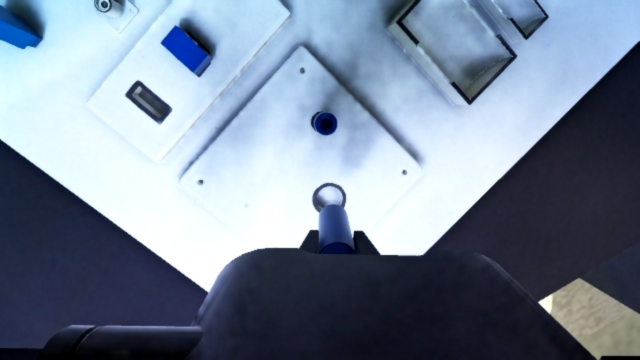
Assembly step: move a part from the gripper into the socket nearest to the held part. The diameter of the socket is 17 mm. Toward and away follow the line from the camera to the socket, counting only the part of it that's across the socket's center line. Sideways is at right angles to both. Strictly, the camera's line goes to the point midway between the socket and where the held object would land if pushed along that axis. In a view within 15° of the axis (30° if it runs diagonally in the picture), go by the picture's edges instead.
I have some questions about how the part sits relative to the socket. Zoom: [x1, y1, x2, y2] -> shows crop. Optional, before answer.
[270, 130, 390, 250]
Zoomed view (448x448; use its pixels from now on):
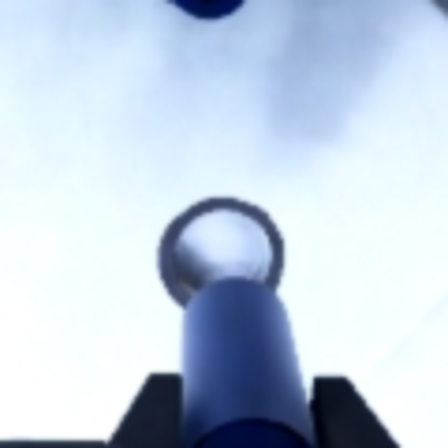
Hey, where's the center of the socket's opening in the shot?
[222, 259]
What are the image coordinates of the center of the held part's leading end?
[235, 328]
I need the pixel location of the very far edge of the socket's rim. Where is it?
[243, 302]
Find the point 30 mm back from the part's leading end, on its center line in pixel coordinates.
[243, 413]
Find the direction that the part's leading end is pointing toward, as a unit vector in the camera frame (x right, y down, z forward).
[0.00, -0.25, 0.97]
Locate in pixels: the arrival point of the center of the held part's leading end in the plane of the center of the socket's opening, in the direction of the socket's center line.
[205, 261]
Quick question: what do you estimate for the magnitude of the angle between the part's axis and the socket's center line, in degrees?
6.8°
